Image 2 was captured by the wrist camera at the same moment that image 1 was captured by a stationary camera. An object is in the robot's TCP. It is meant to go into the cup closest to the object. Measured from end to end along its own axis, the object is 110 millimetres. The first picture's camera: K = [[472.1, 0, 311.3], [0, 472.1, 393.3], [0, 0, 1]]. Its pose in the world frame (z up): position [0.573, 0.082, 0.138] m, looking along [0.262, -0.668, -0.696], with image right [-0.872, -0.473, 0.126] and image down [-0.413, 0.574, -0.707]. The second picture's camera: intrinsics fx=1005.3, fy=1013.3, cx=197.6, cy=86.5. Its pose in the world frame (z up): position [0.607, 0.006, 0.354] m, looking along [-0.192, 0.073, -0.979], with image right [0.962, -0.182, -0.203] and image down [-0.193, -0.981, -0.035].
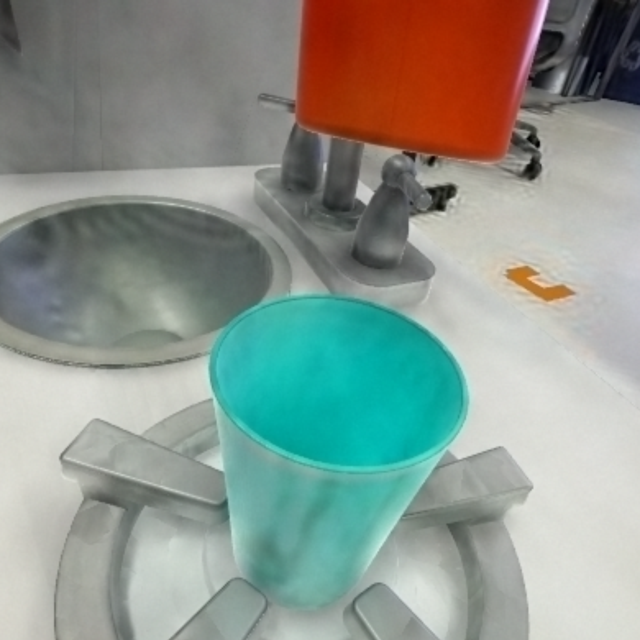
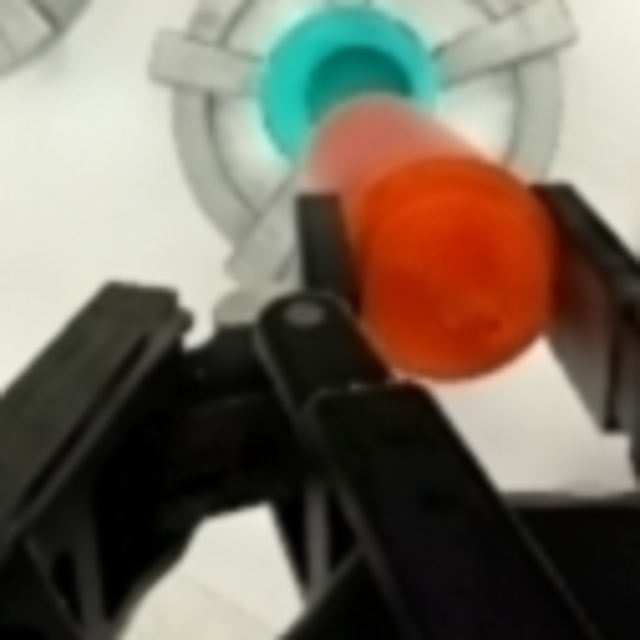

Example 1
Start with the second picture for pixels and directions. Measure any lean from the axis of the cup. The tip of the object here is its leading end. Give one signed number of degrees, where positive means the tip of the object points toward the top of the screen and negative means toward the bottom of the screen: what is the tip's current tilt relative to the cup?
12
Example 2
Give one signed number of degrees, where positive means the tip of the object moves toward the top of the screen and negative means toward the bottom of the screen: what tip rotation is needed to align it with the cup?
-12
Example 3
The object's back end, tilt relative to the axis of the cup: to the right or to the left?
right
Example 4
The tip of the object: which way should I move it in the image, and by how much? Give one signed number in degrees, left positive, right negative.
-7°
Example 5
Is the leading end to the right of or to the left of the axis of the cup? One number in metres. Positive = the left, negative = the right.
-0.0085
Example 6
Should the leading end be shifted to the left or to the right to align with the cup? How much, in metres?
left, 0.0085 m
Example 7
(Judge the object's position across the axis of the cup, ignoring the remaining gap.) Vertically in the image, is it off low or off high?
Low
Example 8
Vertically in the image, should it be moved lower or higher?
Higher
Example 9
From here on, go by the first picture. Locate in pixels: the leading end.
[396, 145]
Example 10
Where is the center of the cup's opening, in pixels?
[341, 365]
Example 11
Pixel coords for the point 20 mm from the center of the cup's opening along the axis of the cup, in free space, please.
[362, 270]
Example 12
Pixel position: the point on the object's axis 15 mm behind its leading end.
[420, 35]
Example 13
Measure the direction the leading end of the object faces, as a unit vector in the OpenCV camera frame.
[-0.15, 0.85, 0.51]
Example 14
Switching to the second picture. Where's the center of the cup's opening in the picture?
[347, 94]
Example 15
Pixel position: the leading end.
[376, 166]
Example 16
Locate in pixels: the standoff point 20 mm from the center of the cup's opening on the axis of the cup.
[343, 92]
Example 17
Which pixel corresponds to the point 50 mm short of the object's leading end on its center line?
[403, 231]
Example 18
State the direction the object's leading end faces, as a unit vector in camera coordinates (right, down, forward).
[0.07, -0.17, 0.98]
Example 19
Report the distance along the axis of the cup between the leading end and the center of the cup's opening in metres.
0.0332 m
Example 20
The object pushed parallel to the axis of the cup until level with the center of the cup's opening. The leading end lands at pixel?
[380, 161]
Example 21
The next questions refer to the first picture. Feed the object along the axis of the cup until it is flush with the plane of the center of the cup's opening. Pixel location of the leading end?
[358, 309]
